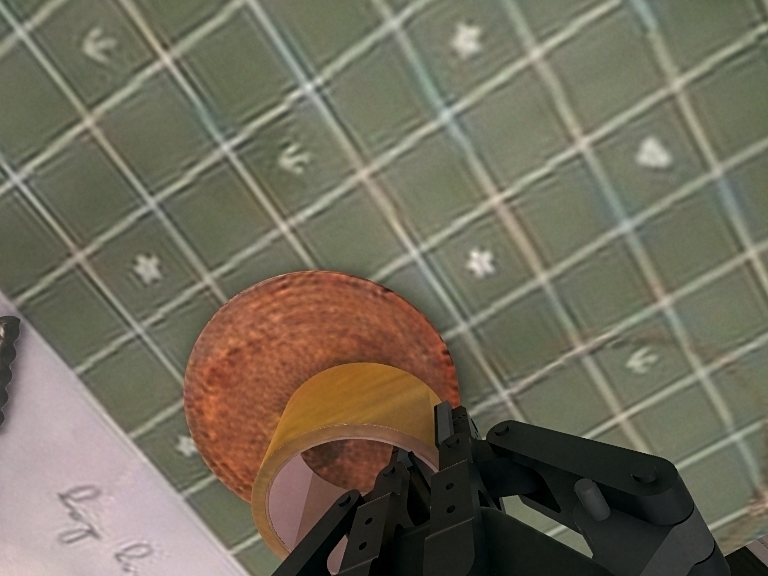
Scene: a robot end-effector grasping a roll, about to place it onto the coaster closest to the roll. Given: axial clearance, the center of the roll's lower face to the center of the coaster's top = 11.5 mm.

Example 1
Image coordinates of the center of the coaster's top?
(321, 409)
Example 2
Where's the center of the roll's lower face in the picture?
(365, 437)
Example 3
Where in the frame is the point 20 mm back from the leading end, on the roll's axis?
(363, 465)
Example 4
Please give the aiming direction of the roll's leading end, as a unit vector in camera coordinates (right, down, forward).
[0.02, -0.32, 0.95]
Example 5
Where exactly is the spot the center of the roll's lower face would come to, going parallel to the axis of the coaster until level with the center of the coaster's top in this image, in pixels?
(366, 425)
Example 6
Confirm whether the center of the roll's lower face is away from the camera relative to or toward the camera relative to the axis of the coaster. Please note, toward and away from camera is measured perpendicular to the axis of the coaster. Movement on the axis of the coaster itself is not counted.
Away
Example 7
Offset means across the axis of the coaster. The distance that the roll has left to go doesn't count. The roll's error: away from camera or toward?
Away from the camera.
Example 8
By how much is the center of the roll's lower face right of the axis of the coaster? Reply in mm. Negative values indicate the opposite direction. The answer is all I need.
27
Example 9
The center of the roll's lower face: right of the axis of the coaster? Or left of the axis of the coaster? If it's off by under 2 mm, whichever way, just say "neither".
Right
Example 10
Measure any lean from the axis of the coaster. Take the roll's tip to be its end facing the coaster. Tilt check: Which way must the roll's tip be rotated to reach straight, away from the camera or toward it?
The tip must be rotated 7° away from the camera.
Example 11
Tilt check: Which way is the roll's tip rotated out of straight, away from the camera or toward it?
The tip is rotated 7° toward the camera.
